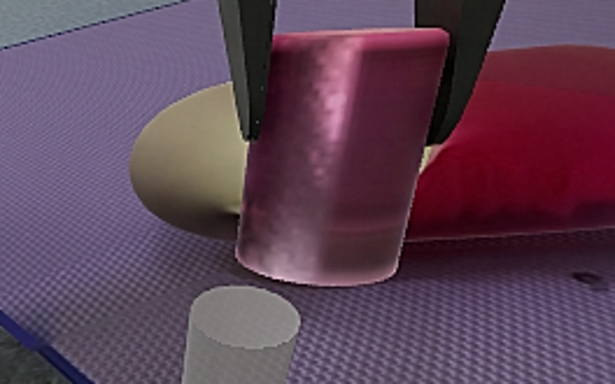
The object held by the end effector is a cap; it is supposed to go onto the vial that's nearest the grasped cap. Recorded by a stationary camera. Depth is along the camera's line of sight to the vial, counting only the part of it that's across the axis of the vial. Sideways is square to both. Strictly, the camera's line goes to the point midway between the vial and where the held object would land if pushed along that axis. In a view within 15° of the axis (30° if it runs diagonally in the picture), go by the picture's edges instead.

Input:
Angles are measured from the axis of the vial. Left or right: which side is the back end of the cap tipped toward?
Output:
Left
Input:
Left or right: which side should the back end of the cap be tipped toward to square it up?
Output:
Right
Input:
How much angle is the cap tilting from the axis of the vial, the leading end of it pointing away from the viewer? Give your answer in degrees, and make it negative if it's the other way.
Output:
-13
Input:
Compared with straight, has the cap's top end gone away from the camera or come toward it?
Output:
Away
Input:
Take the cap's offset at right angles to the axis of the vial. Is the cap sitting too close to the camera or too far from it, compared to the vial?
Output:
Too far
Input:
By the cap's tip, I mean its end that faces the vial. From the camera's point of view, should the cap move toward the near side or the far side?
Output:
Toward the near side.
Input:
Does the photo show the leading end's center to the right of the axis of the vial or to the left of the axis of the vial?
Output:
right
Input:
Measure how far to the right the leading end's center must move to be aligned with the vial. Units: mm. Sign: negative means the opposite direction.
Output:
-6.0
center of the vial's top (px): (244, 314)
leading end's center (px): (312, 259)
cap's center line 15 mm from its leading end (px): (336, 122)
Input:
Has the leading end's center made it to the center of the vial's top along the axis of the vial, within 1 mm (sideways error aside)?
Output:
no
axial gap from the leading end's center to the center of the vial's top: 6.2 mm
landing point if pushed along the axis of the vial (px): (301, 303)
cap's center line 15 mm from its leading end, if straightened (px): (344, 131)
